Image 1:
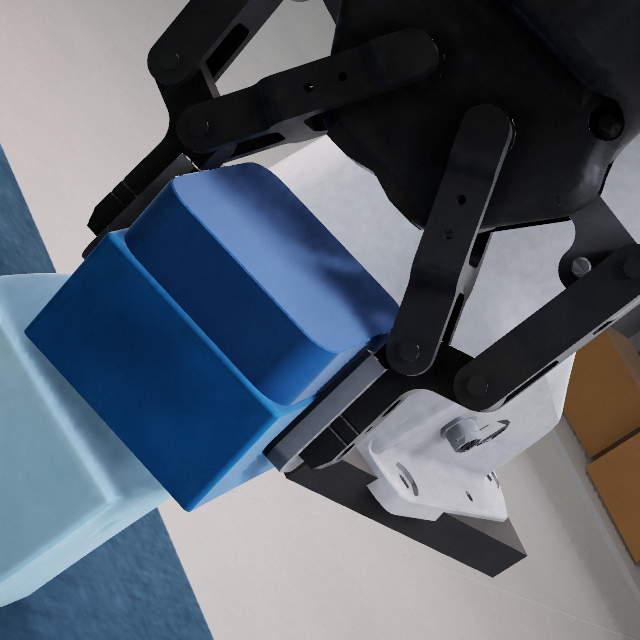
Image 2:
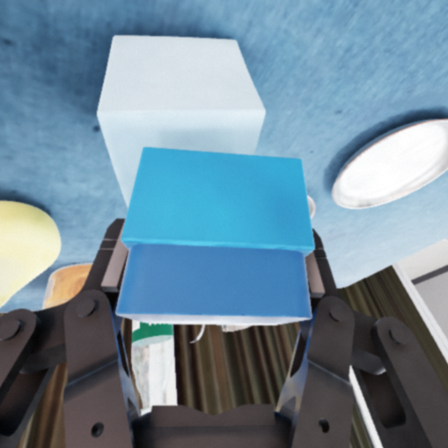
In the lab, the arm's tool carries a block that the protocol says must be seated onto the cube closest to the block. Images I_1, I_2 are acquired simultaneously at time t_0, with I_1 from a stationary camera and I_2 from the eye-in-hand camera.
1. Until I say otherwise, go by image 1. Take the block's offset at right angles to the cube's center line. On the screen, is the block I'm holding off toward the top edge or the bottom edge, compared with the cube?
bottom

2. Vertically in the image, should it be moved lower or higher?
Higher

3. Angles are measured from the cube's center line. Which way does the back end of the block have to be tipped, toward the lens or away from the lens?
Away from the lens

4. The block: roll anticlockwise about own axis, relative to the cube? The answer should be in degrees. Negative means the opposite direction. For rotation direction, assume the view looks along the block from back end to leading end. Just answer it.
2

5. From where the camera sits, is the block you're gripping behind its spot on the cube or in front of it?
In front

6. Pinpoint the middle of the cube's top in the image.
(99, 375)

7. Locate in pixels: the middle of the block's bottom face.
(159, 398)

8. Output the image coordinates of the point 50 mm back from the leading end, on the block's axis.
(279, 267)

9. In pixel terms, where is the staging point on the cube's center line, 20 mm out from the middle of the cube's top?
(158, 334)

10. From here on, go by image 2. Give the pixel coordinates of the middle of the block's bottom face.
(219, 190)

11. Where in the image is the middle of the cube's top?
(186, 171)

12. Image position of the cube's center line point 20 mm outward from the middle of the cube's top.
(190, 205)

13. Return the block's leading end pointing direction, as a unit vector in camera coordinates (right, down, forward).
[0.01, -0.85, 0.53]

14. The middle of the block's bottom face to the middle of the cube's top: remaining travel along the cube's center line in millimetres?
12 mm

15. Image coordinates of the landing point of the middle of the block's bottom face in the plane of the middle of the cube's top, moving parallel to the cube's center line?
(215, 171)

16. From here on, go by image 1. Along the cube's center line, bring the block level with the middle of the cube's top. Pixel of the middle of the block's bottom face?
(125, 422)

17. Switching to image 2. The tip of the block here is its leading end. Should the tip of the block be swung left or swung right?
It should be swung left.
